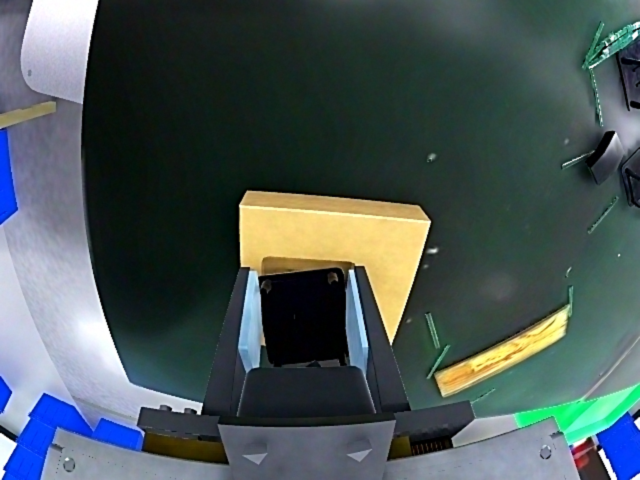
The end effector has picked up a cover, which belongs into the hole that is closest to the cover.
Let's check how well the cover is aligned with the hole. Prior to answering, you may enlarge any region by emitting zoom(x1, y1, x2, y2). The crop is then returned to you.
zoom(220, 190, 410, 380)
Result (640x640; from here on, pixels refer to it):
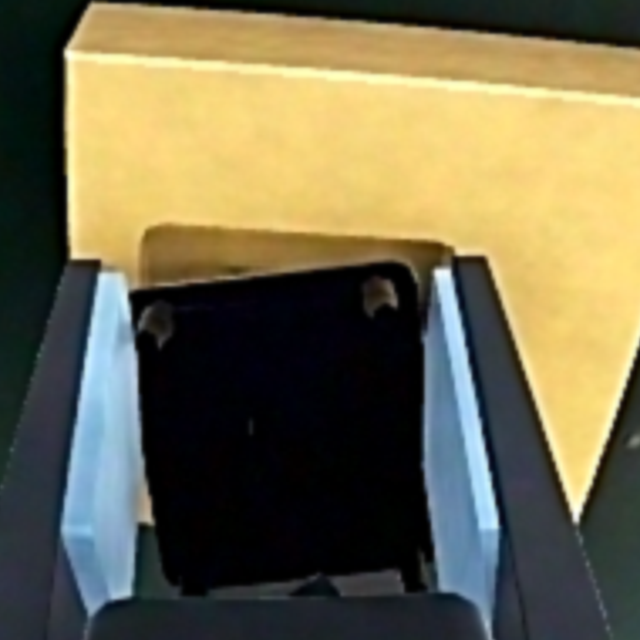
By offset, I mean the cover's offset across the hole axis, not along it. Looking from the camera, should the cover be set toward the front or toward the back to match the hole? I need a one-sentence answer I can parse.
It should be set toward the front.
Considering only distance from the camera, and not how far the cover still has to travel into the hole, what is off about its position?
It is too far from the camera
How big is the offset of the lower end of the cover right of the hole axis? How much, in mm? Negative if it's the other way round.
-0.4
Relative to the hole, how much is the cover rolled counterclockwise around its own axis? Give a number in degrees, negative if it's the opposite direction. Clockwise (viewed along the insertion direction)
11
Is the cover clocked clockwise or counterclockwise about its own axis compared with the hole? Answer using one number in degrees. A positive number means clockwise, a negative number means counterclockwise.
-11
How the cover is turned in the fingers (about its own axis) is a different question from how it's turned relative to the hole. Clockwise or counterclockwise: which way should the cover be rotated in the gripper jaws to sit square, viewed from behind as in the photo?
Clockwise
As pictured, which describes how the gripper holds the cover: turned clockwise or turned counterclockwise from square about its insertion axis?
It's held turned counterclockwise from square.
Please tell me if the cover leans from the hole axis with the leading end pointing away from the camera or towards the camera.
away
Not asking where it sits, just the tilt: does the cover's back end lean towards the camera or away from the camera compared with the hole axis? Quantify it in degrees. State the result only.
towards, 25°
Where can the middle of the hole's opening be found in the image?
[288, 369]
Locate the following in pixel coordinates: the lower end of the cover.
[284, 429]
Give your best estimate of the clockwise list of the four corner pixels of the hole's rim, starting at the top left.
[139, 219], [462, 242], [412, 488], [142, 472]
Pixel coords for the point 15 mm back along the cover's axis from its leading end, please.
[284, 467]
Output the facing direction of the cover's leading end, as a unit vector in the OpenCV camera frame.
[-0.04, -0.07, 1.00]
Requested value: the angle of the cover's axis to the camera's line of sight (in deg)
18°
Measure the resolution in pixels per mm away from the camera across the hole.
5.3
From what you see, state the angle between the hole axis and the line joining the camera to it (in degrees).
40°
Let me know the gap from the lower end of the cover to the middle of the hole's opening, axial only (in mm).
10.6 mm
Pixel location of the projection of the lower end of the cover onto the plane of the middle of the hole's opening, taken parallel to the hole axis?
[285, 379]
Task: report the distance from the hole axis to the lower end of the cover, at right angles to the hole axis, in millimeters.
1.9 mm
